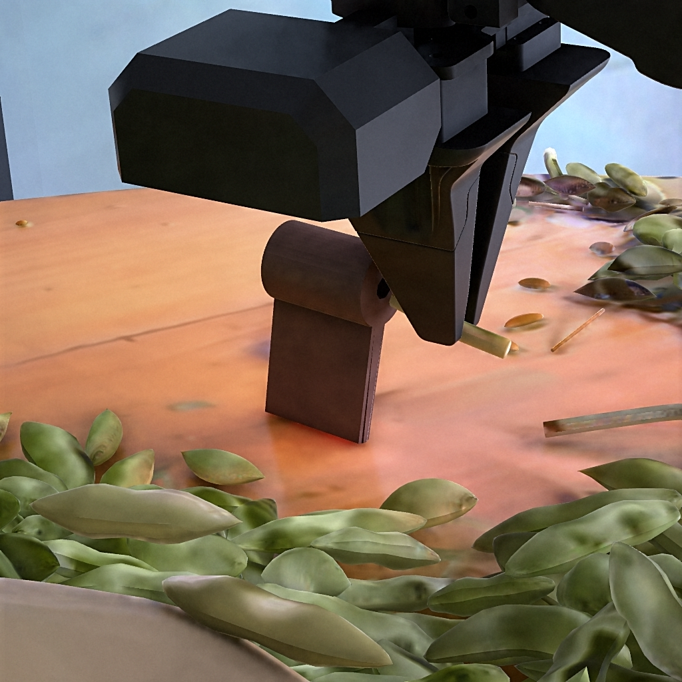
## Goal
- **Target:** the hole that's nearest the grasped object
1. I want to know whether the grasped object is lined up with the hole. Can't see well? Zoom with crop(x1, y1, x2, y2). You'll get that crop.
crop(350, 190, 520, 360)
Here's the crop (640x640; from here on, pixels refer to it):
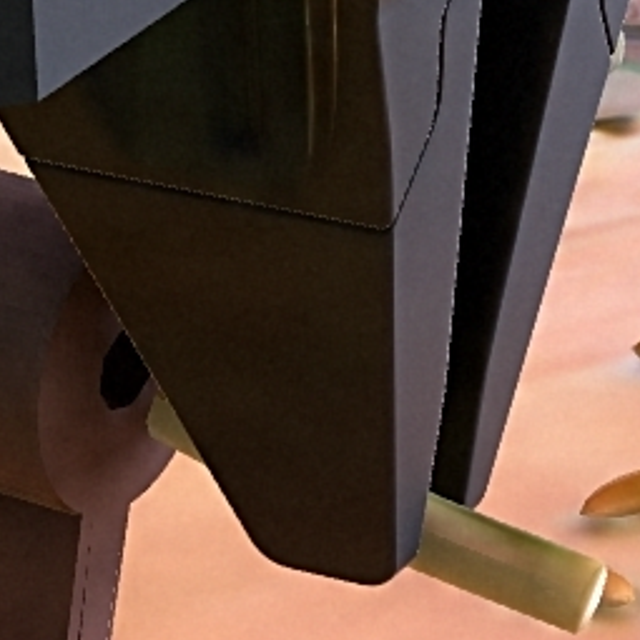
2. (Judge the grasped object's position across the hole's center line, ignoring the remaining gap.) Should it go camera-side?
Yes.
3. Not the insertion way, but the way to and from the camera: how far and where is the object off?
4 mm too far from the camera
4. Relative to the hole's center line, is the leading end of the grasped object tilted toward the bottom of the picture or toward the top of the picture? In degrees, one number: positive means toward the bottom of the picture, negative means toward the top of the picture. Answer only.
-8.5
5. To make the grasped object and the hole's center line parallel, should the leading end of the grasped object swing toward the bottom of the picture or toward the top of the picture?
Down
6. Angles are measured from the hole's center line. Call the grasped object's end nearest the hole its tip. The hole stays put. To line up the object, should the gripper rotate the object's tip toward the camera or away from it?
Rotate the tip 9.4° away from the camera.
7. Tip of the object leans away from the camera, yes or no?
No
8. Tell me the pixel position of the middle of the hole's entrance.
(127,366)
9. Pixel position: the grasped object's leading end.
(166,402)
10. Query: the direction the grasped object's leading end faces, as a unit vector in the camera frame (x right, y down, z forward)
[-0.83, -0.40, 0.38]
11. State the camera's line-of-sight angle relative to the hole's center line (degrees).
58.8°
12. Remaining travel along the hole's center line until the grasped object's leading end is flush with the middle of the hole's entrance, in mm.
2 mm
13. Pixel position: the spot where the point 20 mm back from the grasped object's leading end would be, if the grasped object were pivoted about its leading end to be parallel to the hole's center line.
(405,470)
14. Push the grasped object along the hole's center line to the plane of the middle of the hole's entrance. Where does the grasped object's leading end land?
(146,396)
